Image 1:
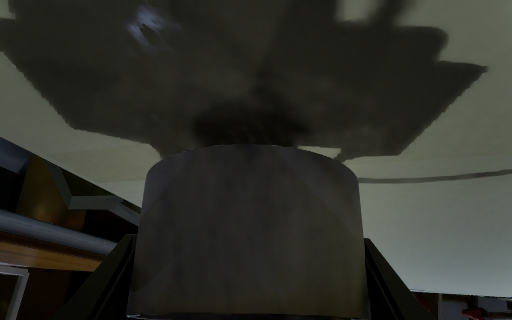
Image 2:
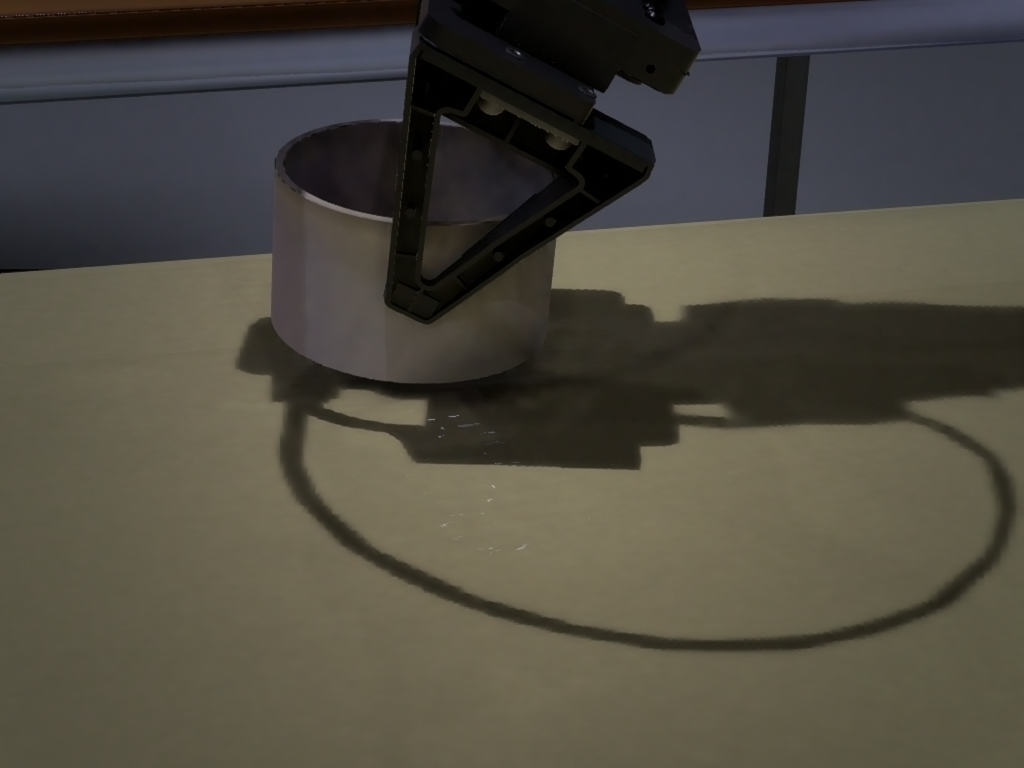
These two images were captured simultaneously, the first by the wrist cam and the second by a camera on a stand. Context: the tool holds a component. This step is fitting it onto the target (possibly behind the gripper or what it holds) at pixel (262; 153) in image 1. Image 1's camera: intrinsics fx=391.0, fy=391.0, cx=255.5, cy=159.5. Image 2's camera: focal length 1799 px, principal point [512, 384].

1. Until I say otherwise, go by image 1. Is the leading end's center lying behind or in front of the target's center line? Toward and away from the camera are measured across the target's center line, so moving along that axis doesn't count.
in front
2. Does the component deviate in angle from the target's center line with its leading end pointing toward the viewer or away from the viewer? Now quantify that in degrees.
away, 3°
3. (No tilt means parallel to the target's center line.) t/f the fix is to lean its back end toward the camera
false
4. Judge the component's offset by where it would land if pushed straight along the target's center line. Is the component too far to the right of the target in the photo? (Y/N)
N
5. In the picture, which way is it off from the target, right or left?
left
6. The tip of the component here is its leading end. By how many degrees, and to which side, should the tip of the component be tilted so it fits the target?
3° to the right
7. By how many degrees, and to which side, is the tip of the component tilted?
3° to the left
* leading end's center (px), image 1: [252, 189]
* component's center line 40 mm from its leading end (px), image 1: [249, 295]
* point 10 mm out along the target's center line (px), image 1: [260, 175]
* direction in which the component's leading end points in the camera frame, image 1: [0.02, -0.91, 0.41]
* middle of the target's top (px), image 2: [389, 378]
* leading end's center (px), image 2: [409, 319]
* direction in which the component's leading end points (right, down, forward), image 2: [-0.08, 0.88, 0.46]
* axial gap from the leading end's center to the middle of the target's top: 18 mm
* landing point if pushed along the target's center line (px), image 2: [409, 375]
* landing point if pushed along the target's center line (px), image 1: [255, 147]
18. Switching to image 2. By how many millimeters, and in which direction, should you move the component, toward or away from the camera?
3 mm toward the camera
